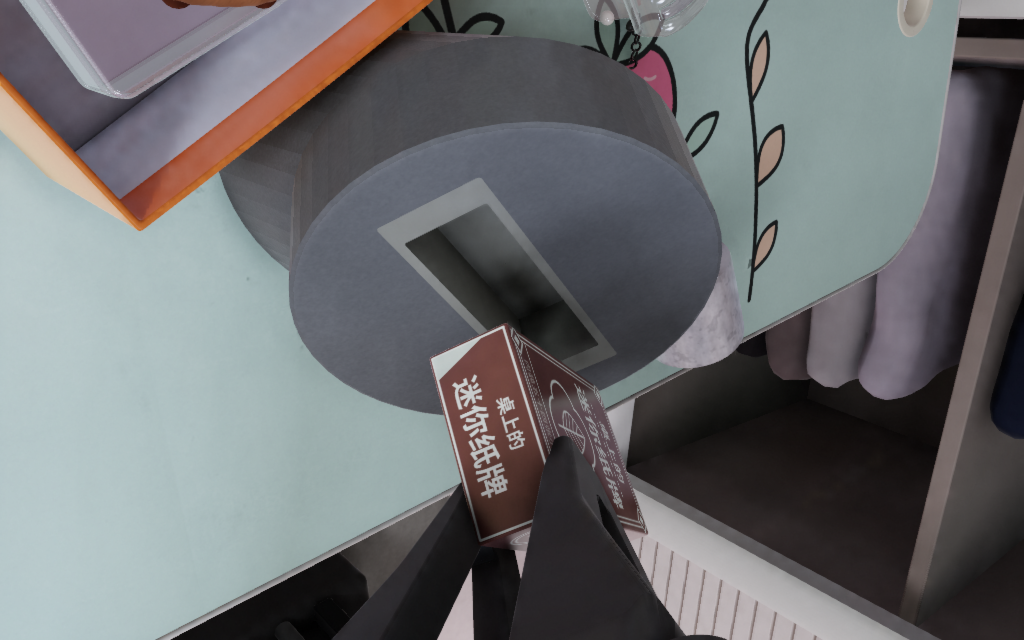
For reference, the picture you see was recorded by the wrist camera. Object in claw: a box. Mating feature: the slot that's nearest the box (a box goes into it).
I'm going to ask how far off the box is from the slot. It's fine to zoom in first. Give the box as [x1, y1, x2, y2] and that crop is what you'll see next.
[230, 110, 640, 520]
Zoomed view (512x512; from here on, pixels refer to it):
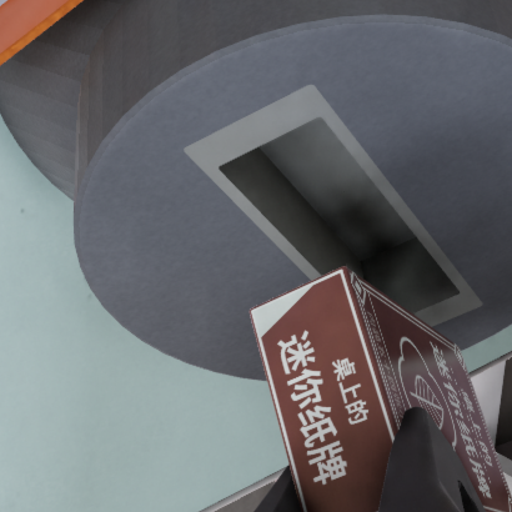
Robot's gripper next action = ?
Tilt the box's tail end 7° left and 14° towards the camera, pivoting on its leading end. Move the box 3 mm towards the camera. Then guide it straight in.
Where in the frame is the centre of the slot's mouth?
[350, 236]
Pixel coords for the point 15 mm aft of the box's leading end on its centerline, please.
[388, 401]
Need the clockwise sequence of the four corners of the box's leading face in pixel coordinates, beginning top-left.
[246, 308], [344, 263], [459, 345], [381, 378]
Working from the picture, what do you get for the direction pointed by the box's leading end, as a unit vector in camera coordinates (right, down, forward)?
[-0.27, -0.87, 0.41]
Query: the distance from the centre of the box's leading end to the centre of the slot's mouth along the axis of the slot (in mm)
21
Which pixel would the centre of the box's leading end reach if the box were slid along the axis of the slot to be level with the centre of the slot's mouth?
[350, 246]
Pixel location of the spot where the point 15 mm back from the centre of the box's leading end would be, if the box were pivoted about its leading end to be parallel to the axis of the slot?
[377, 394]
